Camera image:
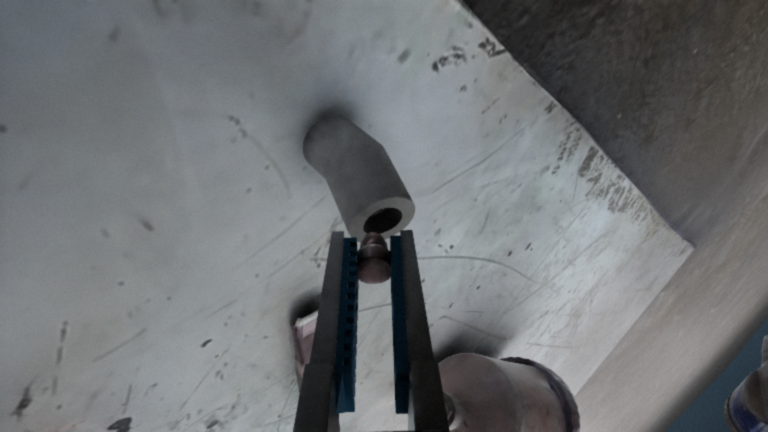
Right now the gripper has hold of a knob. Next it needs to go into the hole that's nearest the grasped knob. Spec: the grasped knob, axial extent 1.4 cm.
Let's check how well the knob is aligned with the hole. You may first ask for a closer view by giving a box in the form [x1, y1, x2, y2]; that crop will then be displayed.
[300, 170, 430, 300]
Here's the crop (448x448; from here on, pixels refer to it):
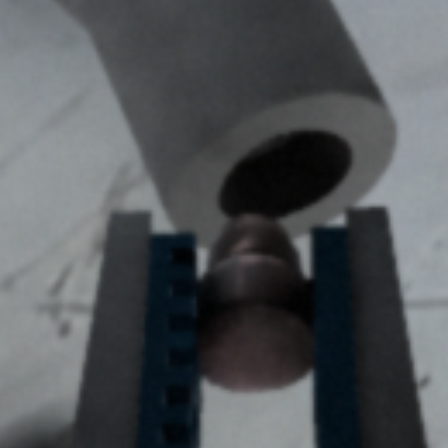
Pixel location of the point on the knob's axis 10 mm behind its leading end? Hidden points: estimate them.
(252,318)
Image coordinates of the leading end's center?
(253,242)
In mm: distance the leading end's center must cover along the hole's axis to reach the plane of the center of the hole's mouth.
11 mm
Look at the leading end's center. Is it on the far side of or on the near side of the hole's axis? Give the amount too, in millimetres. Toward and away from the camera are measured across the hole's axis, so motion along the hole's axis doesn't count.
10 mm to the near side
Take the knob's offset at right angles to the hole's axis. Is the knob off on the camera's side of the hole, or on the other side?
the camera's side
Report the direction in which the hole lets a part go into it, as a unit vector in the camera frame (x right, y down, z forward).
[-0.37, -0.75, 0.54]
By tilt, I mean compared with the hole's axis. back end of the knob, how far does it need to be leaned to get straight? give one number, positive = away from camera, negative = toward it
+21°
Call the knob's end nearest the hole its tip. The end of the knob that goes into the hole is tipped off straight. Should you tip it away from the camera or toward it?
toward
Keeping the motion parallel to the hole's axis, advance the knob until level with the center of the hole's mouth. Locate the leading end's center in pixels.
(211,151)
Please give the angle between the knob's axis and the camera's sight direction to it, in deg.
41
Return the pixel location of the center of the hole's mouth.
(285,176)
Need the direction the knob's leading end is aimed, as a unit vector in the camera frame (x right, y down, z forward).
[-0.01, -0.62, 0.78]
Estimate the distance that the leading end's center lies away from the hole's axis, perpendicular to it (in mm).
11
